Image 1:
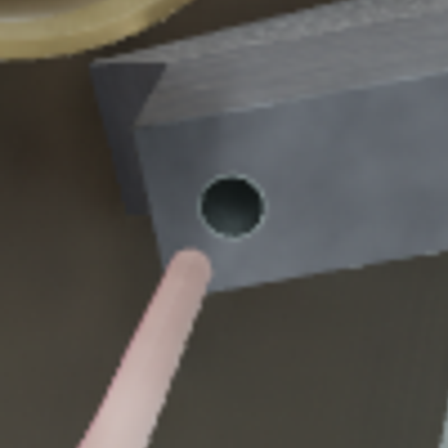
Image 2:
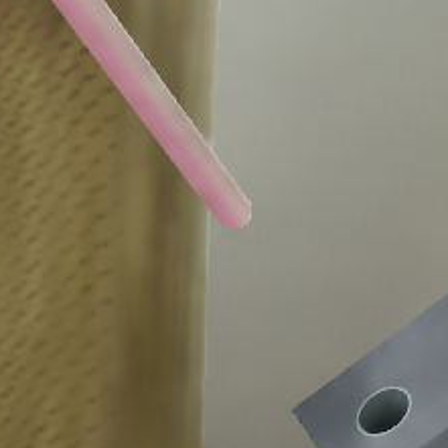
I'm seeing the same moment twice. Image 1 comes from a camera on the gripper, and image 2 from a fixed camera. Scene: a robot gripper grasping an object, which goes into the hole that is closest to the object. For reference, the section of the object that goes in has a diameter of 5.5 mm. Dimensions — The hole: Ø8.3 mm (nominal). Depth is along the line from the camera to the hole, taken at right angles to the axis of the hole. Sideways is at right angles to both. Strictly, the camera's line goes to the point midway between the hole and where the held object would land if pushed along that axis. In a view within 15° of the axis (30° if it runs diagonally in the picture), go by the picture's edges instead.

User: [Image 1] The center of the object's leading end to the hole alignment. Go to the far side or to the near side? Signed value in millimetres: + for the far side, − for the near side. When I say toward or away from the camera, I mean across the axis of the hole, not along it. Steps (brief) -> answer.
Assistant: Image 1: leading end at (191, 267), hole at (232, 206)
Image 2: leading end at (239, 220), hole at (383, 411)
Let g be the gap along the axis, d the offset away from image 1's camera, and s the offset to the right in image 1
s ≈ -1.9 mm
In image 1 it looks 8.6 mm out along the axis: 0.27 g + 0.96 d + 0.01 s = 8.6
In image 2 it looks 33.8 mm out along the axis: 0.75 g - 0.55 d - 0.37 s = 33.8
Solving: g = 42.0 mm, d = -2.8 mm
=> 2.8
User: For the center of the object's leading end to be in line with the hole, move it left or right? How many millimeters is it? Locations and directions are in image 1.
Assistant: 1.9 mm right
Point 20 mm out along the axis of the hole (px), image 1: (217, 245)
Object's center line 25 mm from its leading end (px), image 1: (167, 323)
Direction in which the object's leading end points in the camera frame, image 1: [0.07, -0.27, 0.96]
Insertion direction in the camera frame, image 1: [0.07, -0.28, 0.96]
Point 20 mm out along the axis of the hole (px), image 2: (321, 328)
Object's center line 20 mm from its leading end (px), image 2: (171, 127)
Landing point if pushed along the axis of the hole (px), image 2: (374, 399)
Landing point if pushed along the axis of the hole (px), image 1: (226, 183)
